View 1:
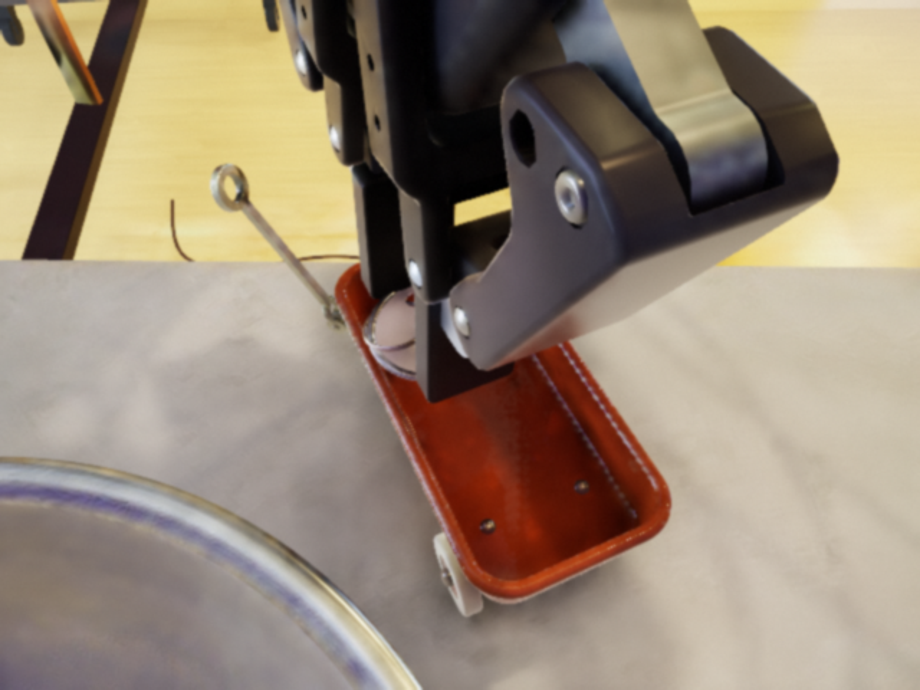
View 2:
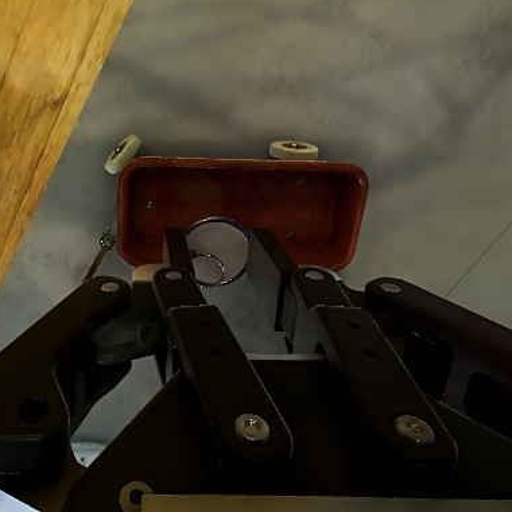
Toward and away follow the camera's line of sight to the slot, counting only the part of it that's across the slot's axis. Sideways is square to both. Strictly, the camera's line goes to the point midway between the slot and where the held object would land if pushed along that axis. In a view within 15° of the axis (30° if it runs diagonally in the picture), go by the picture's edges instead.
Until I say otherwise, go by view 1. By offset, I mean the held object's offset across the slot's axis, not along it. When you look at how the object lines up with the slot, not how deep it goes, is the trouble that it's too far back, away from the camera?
Yes
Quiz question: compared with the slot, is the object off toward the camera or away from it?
Away from it
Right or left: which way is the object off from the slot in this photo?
It's off to the left.
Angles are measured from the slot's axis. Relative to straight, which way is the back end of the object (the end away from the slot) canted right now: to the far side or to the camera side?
Camera side
